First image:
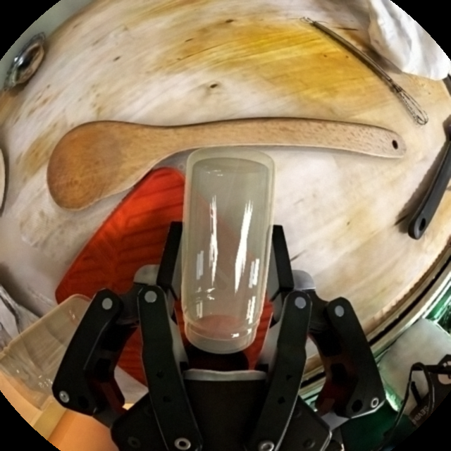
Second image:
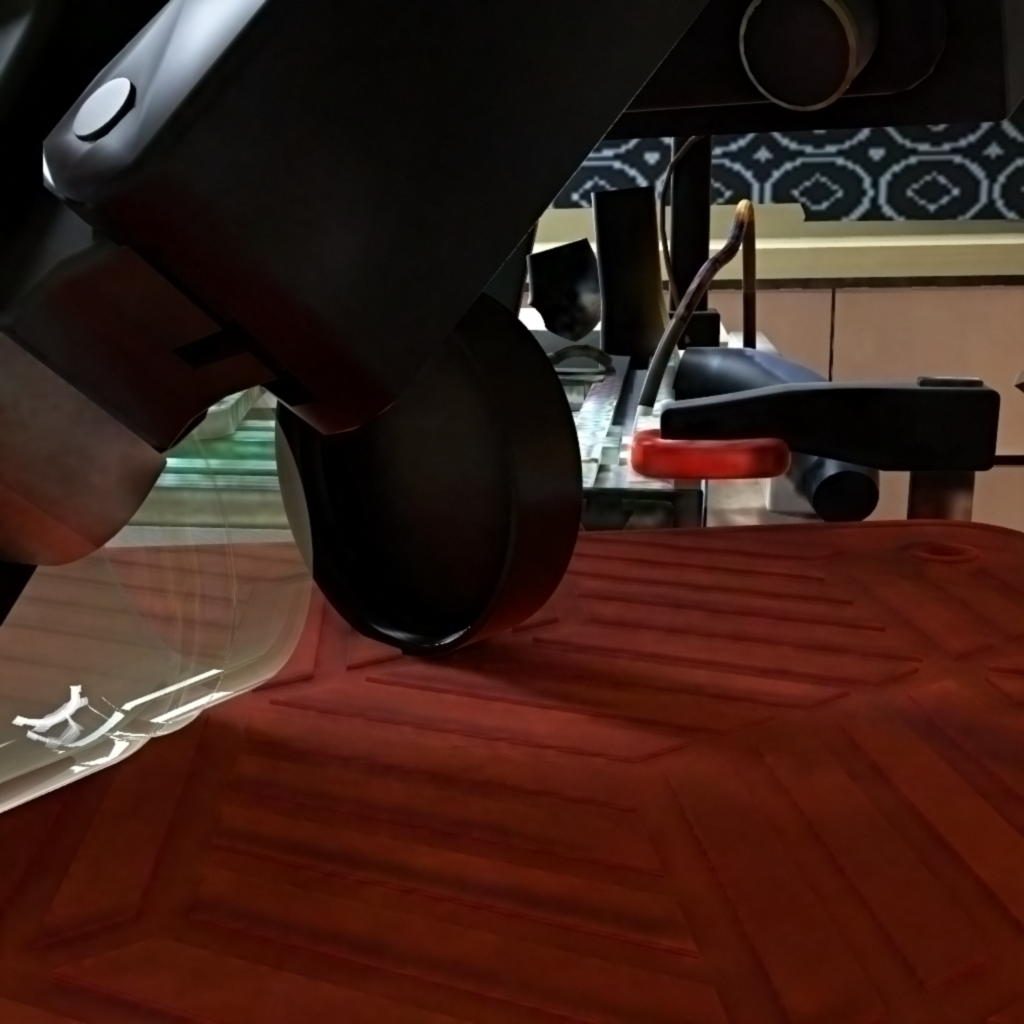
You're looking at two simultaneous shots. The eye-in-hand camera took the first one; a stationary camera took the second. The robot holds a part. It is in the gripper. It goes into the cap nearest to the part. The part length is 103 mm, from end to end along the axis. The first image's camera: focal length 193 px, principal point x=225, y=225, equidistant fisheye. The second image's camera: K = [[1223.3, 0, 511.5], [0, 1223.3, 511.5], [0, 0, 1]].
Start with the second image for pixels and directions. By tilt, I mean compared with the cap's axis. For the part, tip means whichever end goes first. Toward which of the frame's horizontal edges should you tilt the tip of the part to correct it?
Toward the bottom edge

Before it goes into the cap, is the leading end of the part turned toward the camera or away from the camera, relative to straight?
away

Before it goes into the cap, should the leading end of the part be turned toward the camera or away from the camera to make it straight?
toward
